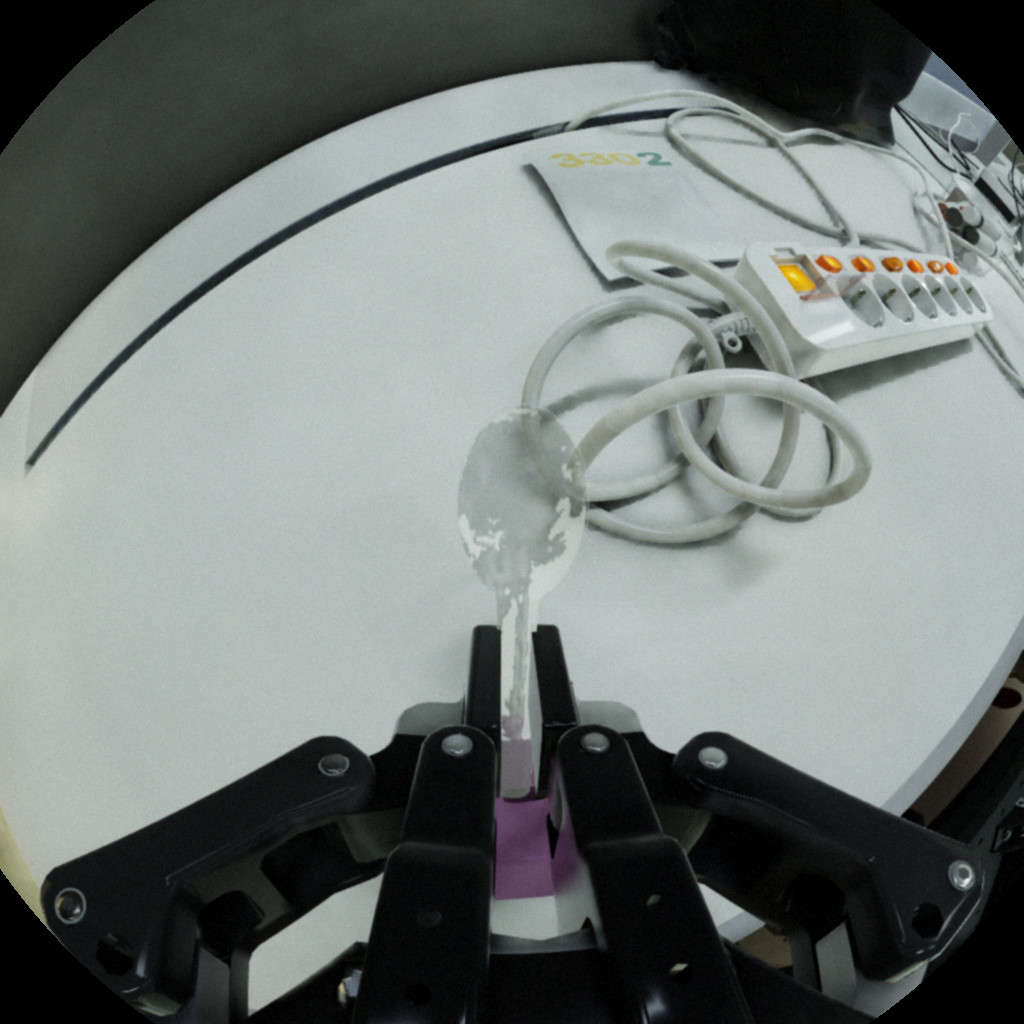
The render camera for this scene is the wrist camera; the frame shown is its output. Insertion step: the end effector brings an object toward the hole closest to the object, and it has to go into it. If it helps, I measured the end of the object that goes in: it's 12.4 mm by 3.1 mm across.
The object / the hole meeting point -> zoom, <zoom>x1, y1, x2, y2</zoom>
<zoom>440, 690, 600, 850</zoom>
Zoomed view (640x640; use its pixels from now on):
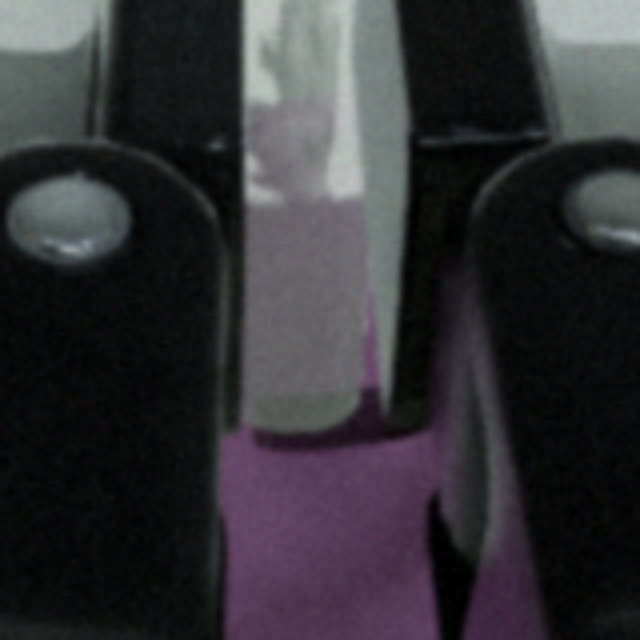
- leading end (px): [280, 423]
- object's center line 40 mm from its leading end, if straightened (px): [160, 102]
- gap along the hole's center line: 0.5 mm
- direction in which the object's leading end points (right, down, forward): [-0.03, 0.95, 0.30]
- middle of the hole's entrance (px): [345, 418]
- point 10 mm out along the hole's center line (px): [322, 351]
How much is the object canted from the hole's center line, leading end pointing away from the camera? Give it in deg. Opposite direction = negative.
3.6
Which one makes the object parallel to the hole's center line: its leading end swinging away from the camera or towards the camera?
towards
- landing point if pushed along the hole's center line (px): [281, 426]
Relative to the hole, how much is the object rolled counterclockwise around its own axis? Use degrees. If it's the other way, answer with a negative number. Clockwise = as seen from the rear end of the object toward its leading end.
-6.5
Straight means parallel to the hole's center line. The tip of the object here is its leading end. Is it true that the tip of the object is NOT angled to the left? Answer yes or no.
no
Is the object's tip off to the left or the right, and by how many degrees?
The left, 12.9°
